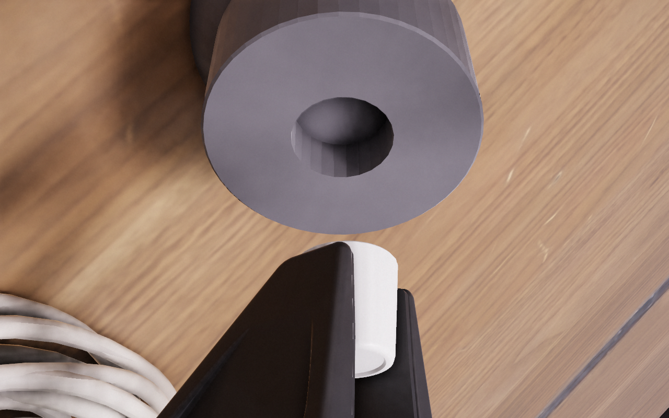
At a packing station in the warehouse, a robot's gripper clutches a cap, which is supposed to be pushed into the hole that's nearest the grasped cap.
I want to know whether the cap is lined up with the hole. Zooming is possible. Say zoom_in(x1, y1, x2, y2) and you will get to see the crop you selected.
zoom_in(230, 30, 590, 390)
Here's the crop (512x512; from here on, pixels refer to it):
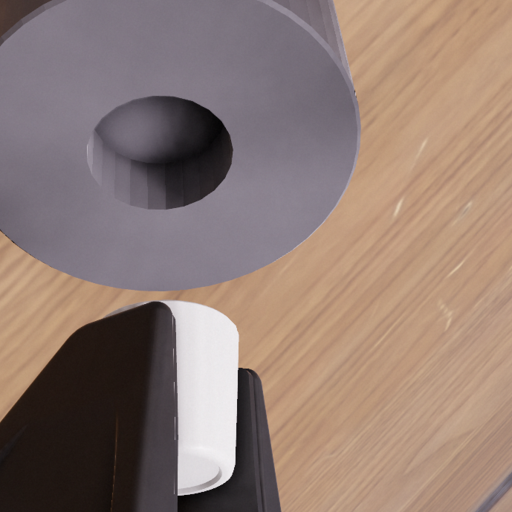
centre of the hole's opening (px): (159, 155)
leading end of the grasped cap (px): (164, 334)
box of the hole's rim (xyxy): [86, 95, 233, 209]
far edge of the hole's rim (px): (161, 209)
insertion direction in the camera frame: [-0.01, -0.70, 0.72]
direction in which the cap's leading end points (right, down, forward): [-0.01, -0.84, 0.54]
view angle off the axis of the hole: 39°
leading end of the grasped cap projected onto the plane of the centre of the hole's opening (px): (160, 164)
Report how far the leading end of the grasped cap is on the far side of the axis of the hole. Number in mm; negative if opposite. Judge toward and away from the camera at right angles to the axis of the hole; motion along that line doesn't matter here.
1.6
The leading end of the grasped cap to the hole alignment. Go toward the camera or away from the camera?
toward
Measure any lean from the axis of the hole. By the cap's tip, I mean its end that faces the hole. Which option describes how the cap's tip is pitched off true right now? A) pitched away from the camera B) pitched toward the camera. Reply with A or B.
B
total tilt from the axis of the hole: 13°
